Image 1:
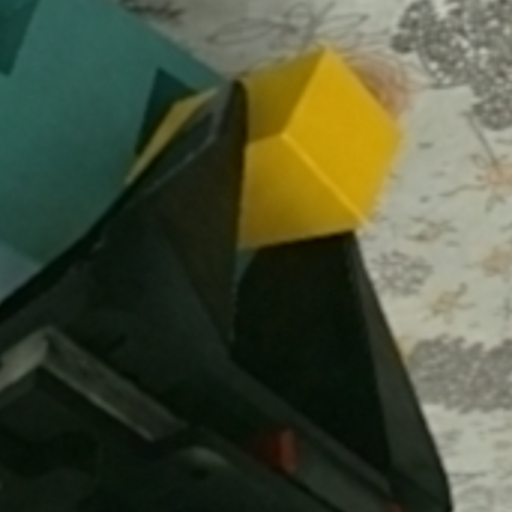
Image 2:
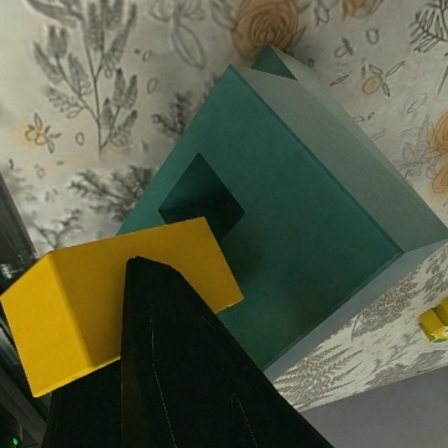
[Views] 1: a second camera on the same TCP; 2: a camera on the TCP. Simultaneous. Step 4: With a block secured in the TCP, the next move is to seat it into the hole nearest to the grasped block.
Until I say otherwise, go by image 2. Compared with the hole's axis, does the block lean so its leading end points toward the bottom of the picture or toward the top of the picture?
up

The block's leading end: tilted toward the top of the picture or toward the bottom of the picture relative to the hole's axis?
up

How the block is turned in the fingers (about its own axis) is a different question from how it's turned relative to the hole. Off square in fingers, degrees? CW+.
+3°

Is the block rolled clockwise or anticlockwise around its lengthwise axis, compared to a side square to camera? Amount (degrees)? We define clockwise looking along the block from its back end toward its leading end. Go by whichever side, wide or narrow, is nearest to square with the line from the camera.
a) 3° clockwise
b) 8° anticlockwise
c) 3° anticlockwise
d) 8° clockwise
b

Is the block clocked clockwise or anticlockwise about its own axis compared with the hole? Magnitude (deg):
15° clockwise

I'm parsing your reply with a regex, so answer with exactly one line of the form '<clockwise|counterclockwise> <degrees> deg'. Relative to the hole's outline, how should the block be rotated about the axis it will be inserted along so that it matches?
counterclockwise 15 deg

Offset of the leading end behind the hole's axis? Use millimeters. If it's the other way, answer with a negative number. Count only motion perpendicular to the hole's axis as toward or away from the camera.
-6.1

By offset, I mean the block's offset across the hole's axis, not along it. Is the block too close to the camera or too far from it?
Too close

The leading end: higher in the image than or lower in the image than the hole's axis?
lower

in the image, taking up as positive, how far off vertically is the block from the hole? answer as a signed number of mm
-18.5 mm

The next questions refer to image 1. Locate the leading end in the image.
(188, 179)

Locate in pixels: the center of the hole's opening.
(187, 134)

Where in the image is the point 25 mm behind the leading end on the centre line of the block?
(261, 159)

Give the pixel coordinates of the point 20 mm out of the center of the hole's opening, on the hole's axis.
(242, 112)

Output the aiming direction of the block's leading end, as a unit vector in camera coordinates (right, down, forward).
[-0.60, 0.25, 0.76]

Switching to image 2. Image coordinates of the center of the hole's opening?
(197, 211)

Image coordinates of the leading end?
(194, 274)

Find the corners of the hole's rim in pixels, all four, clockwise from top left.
(198, 151), (245, 212), (196, 270), (157, 210)

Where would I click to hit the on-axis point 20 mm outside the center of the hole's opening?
(150, 215)

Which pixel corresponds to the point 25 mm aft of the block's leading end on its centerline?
(129, 297)

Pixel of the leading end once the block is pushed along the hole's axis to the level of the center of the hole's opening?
(221, 267)

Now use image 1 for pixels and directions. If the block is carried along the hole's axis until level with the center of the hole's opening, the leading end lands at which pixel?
(155, 190)

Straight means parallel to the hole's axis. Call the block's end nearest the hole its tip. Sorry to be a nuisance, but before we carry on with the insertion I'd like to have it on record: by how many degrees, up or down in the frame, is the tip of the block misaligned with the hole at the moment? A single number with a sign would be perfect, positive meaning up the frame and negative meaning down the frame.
+2°

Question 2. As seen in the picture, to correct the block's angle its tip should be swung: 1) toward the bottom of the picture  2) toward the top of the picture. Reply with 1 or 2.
1

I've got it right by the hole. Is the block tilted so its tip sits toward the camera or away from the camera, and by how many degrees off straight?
Tip away from the camera, 4°

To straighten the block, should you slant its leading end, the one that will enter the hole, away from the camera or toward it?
toward
